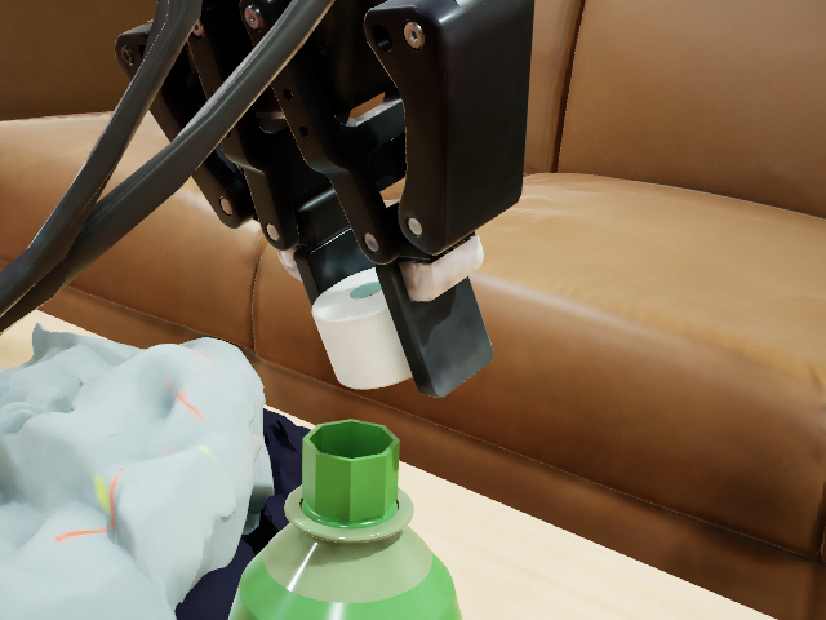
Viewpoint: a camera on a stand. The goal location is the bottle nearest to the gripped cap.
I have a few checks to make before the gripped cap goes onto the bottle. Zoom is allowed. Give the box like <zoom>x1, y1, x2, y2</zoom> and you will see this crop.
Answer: <zoom>250, 250, 520, 520</zoom>
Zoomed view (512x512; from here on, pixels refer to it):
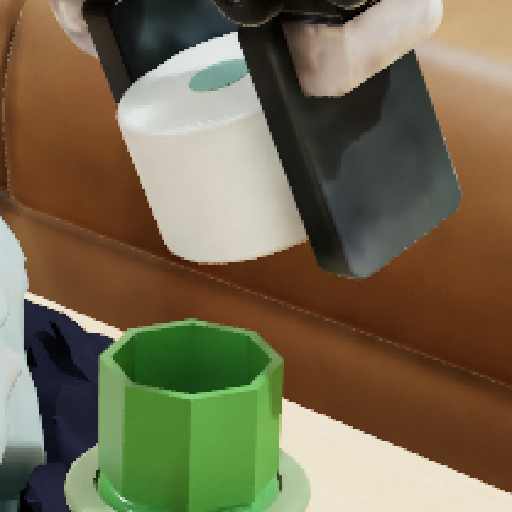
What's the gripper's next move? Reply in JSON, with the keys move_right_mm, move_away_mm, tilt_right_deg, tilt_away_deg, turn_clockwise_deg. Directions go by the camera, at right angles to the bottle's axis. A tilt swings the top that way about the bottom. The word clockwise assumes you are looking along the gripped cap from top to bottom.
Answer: {"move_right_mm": -9.8, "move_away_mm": -10.5, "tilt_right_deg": 20, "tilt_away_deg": 4, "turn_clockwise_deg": 0}
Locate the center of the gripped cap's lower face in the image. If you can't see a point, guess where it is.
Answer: [268, 207]
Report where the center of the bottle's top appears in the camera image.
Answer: [191, 358]
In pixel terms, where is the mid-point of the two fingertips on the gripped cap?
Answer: [310, 221]
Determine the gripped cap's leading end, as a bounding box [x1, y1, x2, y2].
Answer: [165, 152, 373, 266]
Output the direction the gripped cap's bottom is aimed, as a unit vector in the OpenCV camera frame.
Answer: [0.31, 0.87, 0.38]
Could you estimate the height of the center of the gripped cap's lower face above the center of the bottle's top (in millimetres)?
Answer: 18.0 mm
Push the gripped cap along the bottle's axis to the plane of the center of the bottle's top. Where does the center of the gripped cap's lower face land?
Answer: [264, 327]
